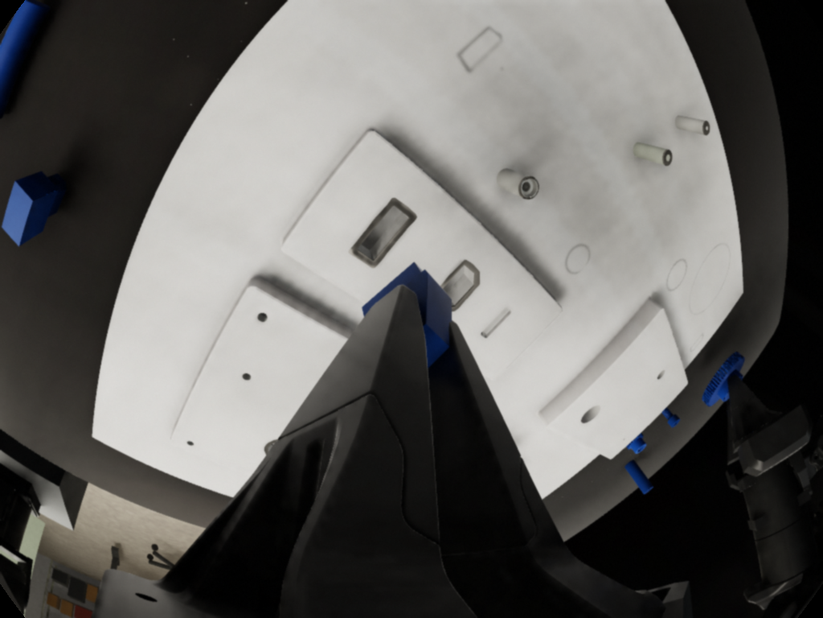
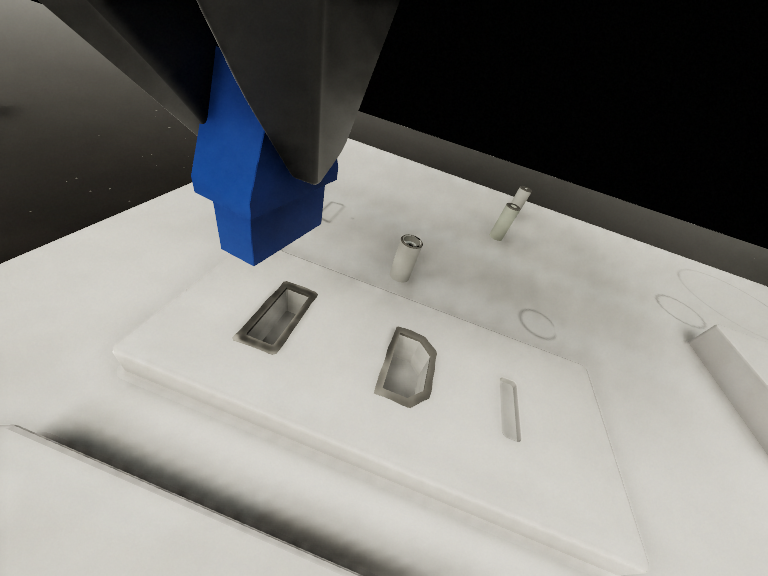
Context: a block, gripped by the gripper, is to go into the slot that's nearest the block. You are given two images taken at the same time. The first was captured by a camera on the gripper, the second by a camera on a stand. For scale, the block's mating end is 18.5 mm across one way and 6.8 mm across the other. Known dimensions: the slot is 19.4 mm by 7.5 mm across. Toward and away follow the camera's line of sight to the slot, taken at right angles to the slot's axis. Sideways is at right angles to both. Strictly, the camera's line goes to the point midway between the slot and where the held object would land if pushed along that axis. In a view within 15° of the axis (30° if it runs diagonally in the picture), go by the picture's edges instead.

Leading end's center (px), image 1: [395, 292]
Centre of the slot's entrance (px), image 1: [383, 233]
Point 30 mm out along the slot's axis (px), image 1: [402, 270]
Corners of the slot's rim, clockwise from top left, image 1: [393, 204], [410, 218], [373, 261], [356, 249]
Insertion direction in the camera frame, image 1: [-0.24, -0.51, 0.83]
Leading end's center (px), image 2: [276, 234]
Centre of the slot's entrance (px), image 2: [280, 313]
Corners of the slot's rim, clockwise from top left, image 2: [286, 286], [310, 295], [273, 345], [244, 334]
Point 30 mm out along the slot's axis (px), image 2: [280, 214]
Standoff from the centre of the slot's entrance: 29.8 mm
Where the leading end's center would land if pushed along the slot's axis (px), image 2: [277, 333]
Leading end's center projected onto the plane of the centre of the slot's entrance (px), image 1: [378, 252]
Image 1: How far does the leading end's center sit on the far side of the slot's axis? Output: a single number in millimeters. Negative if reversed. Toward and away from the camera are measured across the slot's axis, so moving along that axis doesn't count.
5.3
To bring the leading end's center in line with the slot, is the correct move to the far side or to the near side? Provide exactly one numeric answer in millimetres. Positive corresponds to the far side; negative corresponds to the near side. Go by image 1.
-5.3
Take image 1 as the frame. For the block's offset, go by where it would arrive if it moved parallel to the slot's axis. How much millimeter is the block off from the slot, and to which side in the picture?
4.1 mm to the left
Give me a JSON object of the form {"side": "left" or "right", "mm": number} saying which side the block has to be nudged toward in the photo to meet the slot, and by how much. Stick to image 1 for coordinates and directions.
{"side": "right", "mm": 4.1}
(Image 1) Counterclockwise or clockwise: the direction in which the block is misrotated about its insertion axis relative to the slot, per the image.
clockwise
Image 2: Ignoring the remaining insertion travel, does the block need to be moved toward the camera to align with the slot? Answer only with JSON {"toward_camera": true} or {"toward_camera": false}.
{"toward_camera": false}
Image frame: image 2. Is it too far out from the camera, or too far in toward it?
Too far in toward the camera, 6.7 mm.
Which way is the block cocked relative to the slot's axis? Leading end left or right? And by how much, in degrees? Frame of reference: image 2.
0°
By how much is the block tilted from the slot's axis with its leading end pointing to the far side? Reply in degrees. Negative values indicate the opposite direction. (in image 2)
-1
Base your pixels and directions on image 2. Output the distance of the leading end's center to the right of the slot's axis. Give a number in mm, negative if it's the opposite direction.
-0.6
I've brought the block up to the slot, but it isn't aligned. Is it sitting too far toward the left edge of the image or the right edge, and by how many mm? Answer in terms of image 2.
The left edge, 0.6 mm
